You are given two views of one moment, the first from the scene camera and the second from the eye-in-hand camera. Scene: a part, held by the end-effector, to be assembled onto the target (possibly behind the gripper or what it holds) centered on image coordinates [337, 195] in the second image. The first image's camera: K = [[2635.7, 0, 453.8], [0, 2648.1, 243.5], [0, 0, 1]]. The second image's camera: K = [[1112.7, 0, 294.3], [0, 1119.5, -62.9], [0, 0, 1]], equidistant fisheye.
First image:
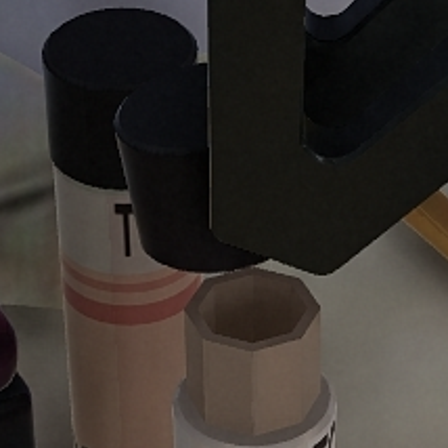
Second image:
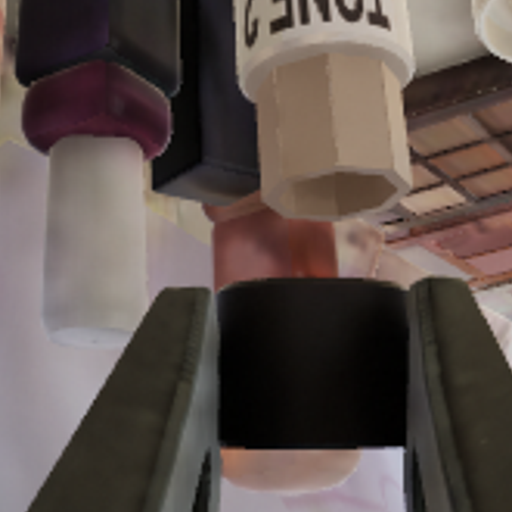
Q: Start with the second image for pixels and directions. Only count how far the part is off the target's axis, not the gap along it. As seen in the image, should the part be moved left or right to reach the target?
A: Right

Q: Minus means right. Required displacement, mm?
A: -3 mm

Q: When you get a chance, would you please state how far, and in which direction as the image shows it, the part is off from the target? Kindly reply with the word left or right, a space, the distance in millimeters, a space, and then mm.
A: left 3 mm

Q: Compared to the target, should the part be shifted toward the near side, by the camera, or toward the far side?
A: Toward the near side, 3 mm.

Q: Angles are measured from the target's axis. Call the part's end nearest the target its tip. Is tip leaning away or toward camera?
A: toward

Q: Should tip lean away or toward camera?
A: away

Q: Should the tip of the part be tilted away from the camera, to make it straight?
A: Yes

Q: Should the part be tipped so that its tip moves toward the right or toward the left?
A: Its tip should move toward the left.

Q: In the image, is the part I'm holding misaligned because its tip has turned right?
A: Yes

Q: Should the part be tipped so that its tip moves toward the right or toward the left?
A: Its tip should move toward the left.
